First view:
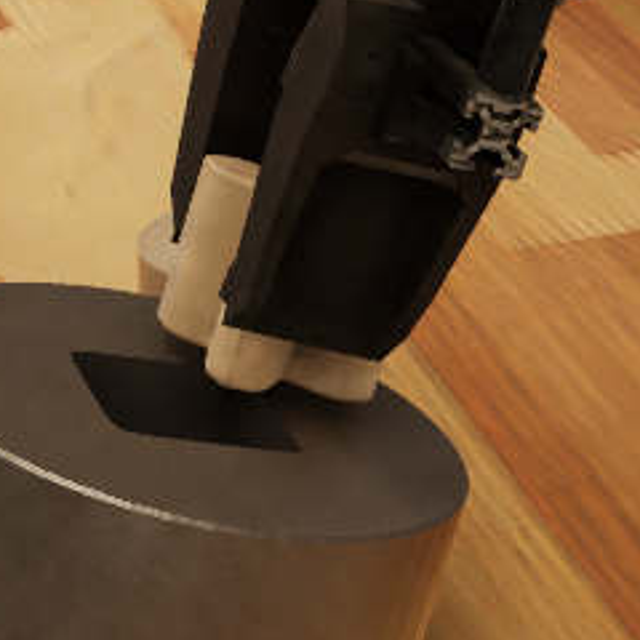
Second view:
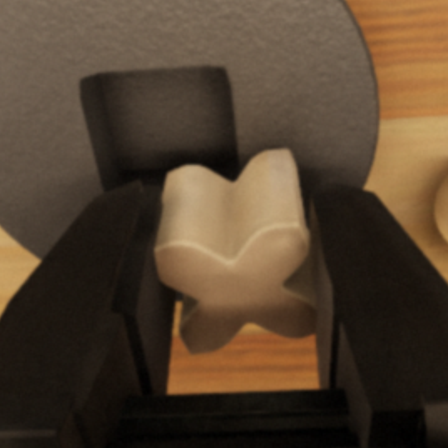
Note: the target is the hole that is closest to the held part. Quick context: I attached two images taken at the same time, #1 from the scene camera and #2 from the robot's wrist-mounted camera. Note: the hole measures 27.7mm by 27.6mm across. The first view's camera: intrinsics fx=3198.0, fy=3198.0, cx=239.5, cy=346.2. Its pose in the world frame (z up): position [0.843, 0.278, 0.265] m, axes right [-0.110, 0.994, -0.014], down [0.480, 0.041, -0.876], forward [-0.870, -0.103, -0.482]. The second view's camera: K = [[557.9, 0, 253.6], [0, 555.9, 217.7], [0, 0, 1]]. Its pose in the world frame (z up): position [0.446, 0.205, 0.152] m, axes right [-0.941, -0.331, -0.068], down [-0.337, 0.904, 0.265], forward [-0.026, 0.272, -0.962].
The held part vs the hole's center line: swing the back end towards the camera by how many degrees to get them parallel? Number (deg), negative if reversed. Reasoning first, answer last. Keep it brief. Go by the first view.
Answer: If it were straight, the held part would be seen about 71° from end-on
It's seen about 71° from end-on
Its back end leans 71 - 71 = 0°
Answer: 0

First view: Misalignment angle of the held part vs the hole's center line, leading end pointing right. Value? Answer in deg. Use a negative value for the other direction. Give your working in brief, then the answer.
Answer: Leading end at (260, 360)
10 mm back along its center line: (280, 297)
If it were straight, that would be at (278, 296)
The difference has a component of 1.8 px right
At about 7.06 px/mm, that's 1.8 / 7.06 = 0.3 mm
Its back end leans asin(0.3 / 10) = 2° that way, so its leading end points left
Answer: -2

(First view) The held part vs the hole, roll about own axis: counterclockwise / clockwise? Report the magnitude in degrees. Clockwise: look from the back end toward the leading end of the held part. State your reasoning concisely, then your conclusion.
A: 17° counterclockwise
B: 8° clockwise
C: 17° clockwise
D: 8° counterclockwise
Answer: Across its leading end, its midline runs from (183, 352) to (335, 368)
Matched to the hole, that would run from (179, 347) to (339, 373)
So it's rolled about 8° counterclockwise
Answer: D

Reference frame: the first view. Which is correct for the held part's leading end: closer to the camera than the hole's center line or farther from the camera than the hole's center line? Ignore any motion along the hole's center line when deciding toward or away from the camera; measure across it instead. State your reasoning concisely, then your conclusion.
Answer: The first view: leading end at (260, 360), hole at (183, 400)
The second view: leading end at (241, 209), hole at (163, 140)
Let g be the gap along the axis, d the offset away from the first view's camera, and s the offset to the right in the first view
s ≈ 8.9 mm
In the first view it looks 8.4 mm out along the axis: 0.94 g + 0.35 d = 8.4
In the second view it looks 18.4 mm across the axis (right is positive): 1.0 d = 18.4
Solving: g = 2.1 mm, d = 18.4 mm
Answer: Farther
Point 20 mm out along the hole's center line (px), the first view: (220, 267)
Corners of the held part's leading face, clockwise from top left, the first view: (149, 315), (298, 332), (373, 406), (219, 391)
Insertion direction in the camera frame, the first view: [-0.26, 0.91, 0.33]
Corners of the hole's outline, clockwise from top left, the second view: (73, 74), (229, 63), (242, 197), (106, 206)
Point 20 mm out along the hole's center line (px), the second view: (148, 192)
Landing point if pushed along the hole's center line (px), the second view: (241, 203)
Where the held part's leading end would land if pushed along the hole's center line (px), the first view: (256, 374)
